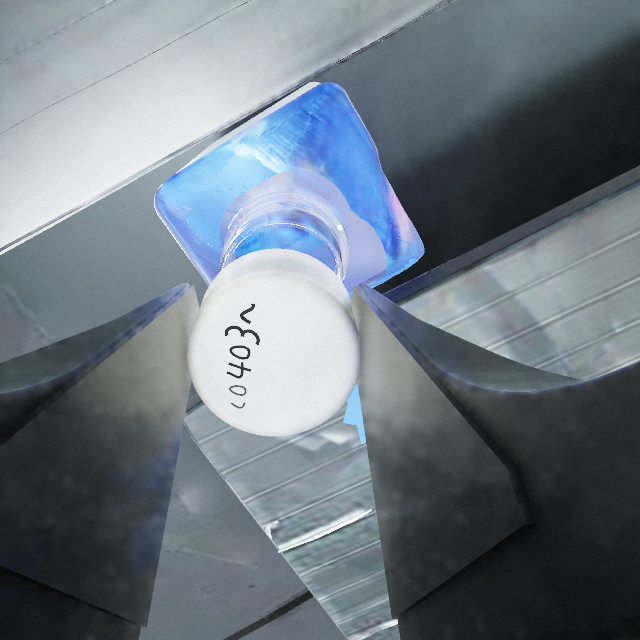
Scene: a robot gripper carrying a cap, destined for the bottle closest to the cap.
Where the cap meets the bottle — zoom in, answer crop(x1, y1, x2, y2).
crop(110, 170, 400, 460)
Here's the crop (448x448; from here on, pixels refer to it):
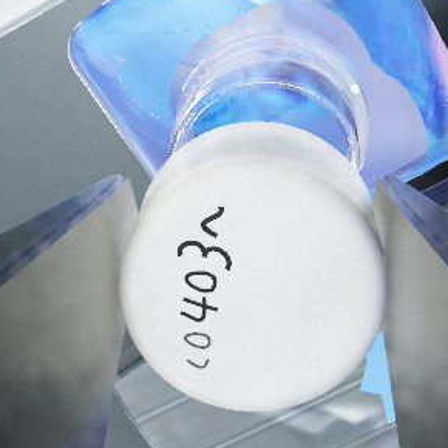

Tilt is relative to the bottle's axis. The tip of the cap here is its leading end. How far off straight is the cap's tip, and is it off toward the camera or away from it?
6.5°, away from the camera

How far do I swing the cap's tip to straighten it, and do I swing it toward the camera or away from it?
6.5°, toward the camera

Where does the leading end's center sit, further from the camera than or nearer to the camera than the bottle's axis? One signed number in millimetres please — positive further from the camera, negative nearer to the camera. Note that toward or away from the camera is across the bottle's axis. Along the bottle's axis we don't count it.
9.9

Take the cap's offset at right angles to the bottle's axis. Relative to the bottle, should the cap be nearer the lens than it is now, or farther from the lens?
Nearer
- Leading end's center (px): (259, 238)
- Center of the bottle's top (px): (263, 172)
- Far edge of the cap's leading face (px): (250, 346)
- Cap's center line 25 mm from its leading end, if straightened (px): (253, 311)
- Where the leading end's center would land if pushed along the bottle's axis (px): (260, 224)
